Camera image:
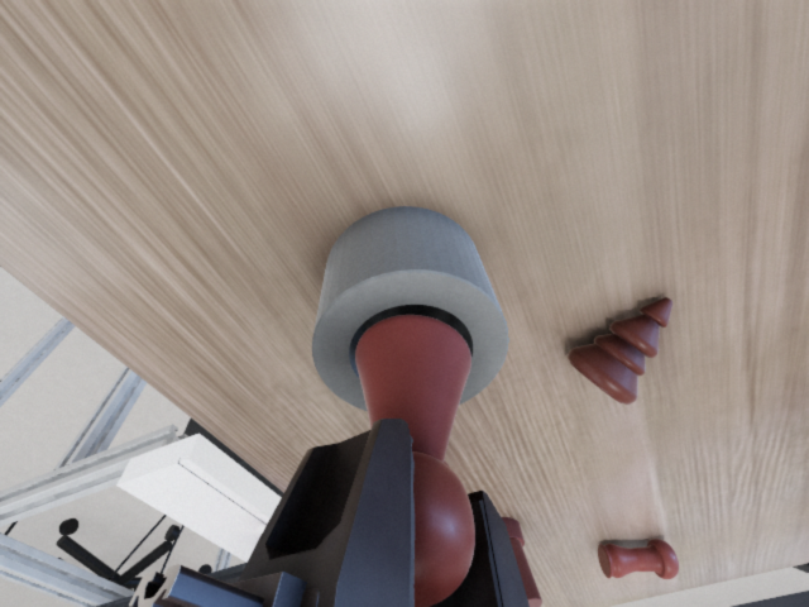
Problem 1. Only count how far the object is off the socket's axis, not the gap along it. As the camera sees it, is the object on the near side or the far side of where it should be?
the near side

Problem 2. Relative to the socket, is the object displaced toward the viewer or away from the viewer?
Toward the viewer

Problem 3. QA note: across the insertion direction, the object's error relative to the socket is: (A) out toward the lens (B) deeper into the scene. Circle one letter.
A

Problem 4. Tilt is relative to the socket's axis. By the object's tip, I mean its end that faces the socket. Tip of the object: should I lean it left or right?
Left.

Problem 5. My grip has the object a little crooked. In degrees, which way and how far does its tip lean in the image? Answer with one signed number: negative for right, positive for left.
-8°

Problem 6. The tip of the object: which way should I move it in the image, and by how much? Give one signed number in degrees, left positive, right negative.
8°
